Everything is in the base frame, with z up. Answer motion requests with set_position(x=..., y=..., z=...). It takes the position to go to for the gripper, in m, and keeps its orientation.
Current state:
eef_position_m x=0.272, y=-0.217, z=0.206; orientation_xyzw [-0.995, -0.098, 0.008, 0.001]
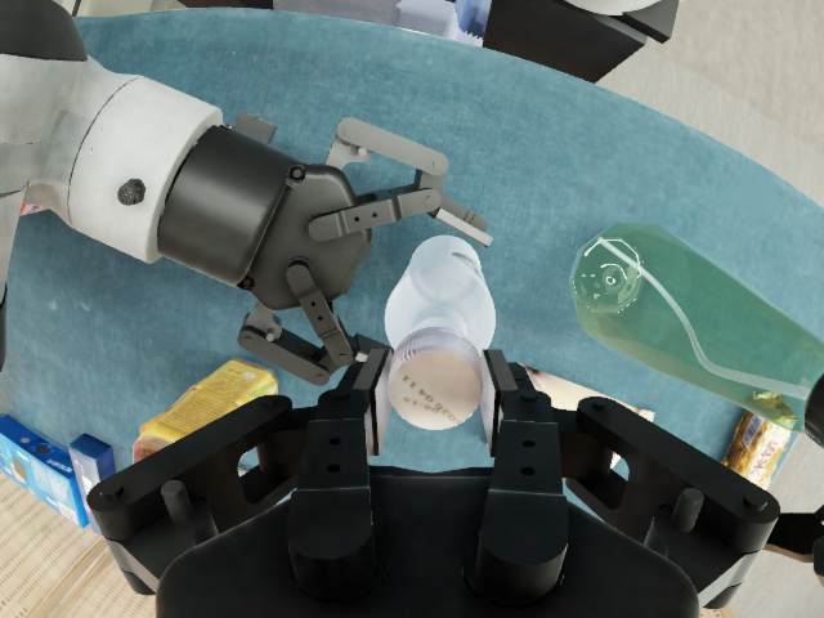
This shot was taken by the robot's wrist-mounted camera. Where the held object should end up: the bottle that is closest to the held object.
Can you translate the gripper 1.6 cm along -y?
set_position(x=0.272, y=-0.233, z=0.206)
